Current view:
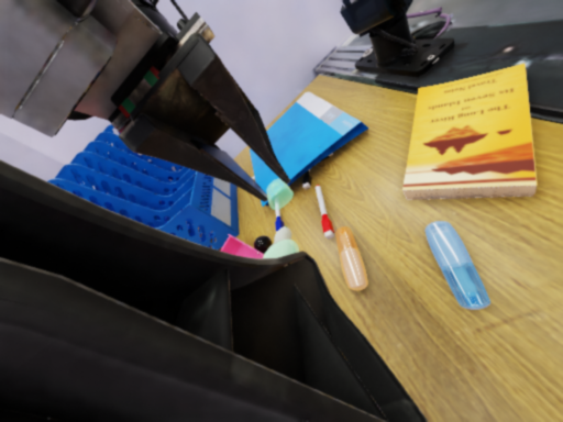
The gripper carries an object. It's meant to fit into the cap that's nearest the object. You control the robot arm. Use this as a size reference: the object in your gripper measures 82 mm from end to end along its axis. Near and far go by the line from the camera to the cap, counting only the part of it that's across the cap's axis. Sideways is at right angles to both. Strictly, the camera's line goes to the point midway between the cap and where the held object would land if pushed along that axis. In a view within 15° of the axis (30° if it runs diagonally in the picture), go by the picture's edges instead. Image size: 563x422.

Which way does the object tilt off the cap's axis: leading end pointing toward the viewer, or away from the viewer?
Away

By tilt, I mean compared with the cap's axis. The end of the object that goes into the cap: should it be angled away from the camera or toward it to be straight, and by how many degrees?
Toward the camera, 8°

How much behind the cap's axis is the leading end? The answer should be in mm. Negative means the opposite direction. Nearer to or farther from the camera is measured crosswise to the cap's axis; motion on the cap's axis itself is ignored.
5.5

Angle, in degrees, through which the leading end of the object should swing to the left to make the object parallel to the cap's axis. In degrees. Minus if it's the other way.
14

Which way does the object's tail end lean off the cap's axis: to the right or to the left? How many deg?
Left, 14°
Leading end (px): (284, 227)
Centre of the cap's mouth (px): (281, 199)
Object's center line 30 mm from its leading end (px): (281, 249)
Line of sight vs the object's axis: 29°
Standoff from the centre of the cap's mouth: 36.1 mm
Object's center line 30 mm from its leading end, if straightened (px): (293, 251)
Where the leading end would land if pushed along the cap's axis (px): (276, 207)
